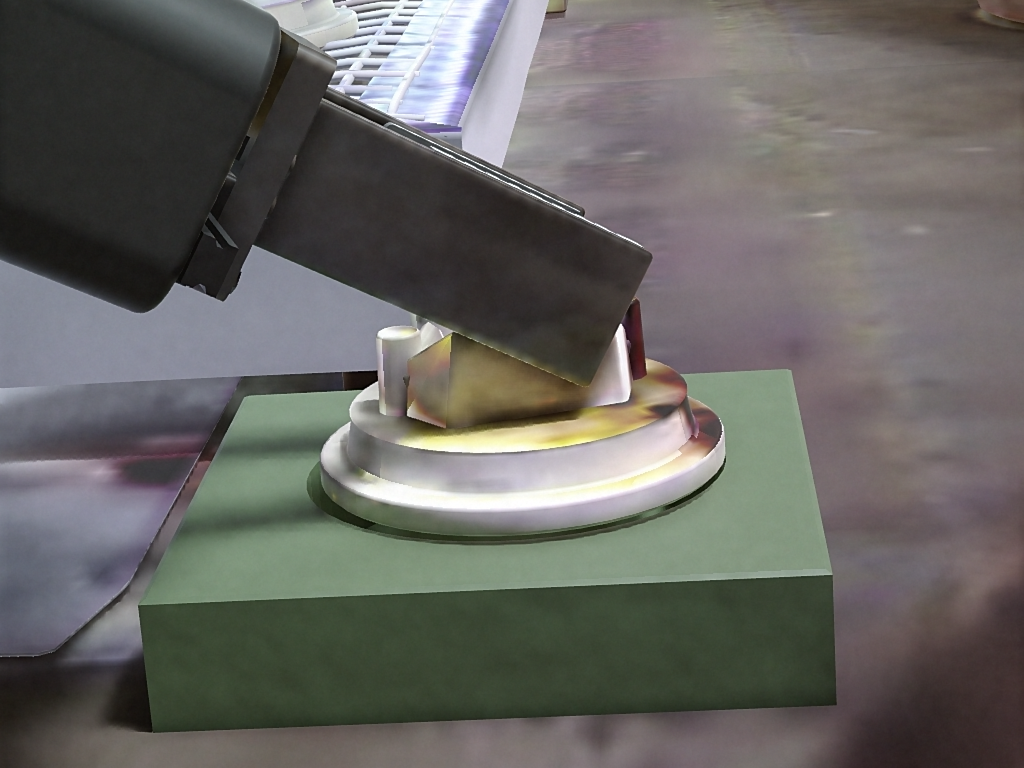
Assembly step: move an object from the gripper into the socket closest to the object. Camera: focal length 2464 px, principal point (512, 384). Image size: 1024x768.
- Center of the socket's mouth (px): (515, 466)
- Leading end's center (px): (523, 465)
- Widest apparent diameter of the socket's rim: 421 px
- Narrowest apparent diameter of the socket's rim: 136 px
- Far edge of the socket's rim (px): (511, 404)
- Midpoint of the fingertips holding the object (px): (580, 292)
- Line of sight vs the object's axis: 71 degrees
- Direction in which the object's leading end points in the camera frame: [0.07, 0.95, 0.29]
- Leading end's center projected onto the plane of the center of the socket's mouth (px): (523, 473)
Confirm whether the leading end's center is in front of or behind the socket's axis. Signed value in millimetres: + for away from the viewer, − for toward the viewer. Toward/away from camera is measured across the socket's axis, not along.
-3.9
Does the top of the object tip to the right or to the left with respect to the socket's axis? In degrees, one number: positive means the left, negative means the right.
0
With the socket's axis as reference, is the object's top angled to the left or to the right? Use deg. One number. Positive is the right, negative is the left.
0
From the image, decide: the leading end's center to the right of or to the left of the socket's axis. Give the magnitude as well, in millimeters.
Right, 1.3 mm
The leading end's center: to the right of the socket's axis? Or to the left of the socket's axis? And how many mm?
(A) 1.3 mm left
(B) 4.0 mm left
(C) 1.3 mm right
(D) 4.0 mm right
C
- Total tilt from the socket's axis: 0 degrees
